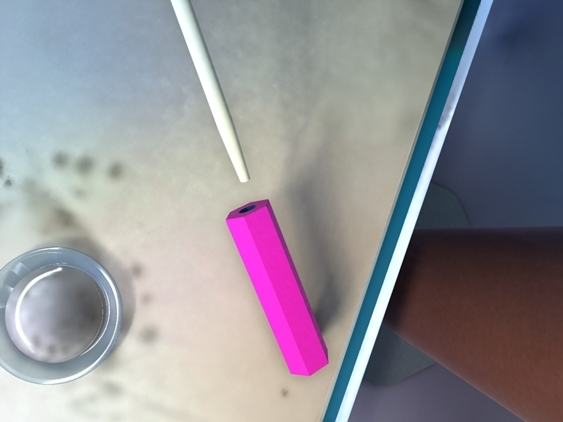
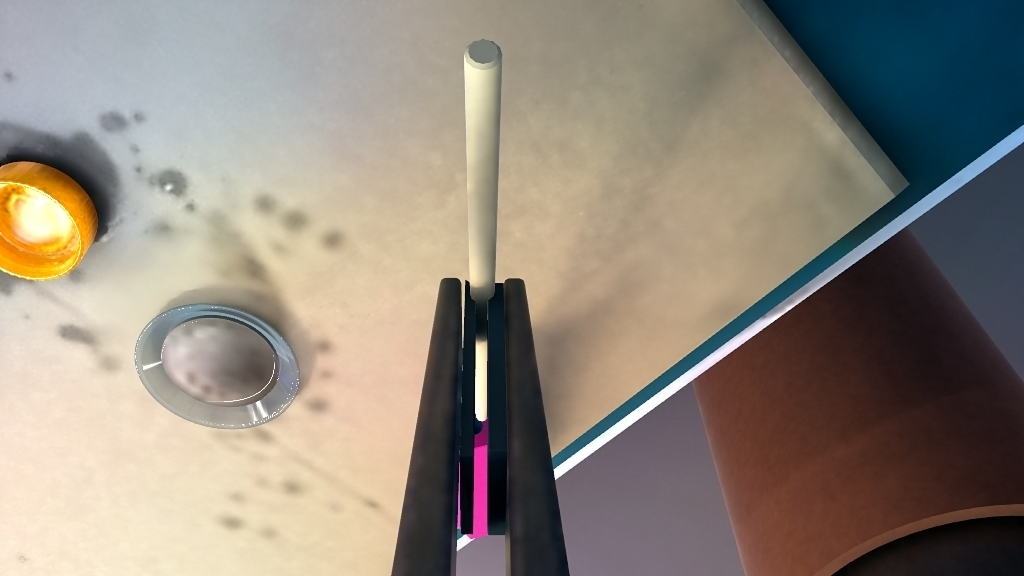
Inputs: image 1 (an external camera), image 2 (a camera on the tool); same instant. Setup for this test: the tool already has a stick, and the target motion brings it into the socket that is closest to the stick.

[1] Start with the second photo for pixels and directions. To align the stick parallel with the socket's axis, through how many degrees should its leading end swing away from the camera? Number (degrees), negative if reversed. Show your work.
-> If it were straight, the stick would be seen about 31° from end-on
It's seen about 16° from end-on
Its tail end leans 31 - 16 = 15° closer to the camera, so its leading end points farther from the camera
Answer: -15

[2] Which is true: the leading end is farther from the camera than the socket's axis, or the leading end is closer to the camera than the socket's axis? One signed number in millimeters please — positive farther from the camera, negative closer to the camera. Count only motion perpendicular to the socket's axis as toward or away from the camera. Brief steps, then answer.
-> The second photo: leading end at [482, 416], socket at [472, 426]
The first photo: leading end at [245, 180], socket at [247, 209]
Let g be the gap along the axis, d the offset away from the second photo's camera, and s the offset to the right in the second photo
s ≈ 2.7 mm
In the second photo it looks 2.7 mm out along the axis: 0.51 g + 0.86 d - 0.01 s = 2.7
In the first photo it looks 8.4 mm out along the axis: 0.97 g + 0.23 d + 0.02 s = 8.4
Solving: g = 9.1 mm, d = -2.2 mm
Answer: -2.2

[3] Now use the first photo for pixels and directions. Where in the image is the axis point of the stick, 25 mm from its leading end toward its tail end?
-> [218, 105]

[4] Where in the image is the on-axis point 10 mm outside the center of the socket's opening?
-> [235, 180]

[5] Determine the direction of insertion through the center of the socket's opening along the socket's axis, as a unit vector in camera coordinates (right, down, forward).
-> [0.35, 0.90, 0.26]

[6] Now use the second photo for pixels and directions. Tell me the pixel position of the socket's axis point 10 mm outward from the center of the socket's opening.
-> [471, 407]

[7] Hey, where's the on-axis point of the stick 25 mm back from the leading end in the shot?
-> [482, 388]

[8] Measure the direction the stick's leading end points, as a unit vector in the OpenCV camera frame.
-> [-0.03, 0.41, 0.91]

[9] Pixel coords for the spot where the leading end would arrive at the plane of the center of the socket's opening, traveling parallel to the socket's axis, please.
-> [482, 432]

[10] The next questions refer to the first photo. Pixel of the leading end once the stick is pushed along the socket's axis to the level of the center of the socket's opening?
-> [256, 207]
